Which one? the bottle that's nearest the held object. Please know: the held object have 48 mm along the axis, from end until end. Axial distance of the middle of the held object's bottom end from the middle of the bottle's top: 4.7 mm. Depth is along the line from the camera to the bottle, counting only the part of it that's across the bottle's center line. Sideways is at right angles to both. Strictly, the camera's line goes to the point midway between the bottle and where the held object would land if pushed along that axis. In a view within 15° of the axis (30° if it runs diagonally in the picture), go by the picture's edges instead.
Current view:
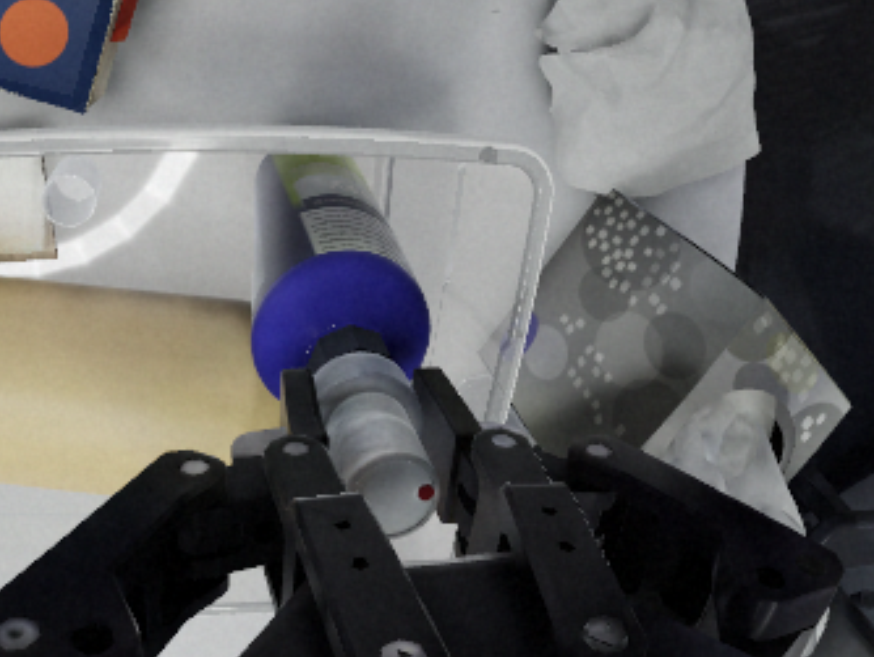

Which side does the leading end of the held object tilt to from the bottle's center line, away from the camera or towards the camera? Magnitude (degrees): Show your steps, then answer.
If it were straight, the held object would be seen about 38° from end-on
It's seen about 24° from end-on
Its back end leans 38 - 24 = 14° towards the camera, so its leading end points away from the camera
So: 14 degrees away

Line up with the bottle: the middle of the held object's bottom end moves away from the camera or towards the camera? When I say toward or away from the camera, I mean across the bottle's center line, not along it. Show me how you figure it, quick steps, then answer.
Leading end at [357, 405], bottle at [358, 386]
Gap along the axis ≈ 4.7 mm
Pushed straight on, it lands at [354, 394]
Its miss has a component of 6.1 px away from the camera
Scale that way ≈ 3.18 px/mm
Offset = 6.1 / 3.18 = 1.9 mm
So: Towards
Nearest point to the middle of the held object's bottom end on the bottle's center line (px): [362, 397]
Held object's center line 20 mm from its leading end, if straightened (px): [375, 456]
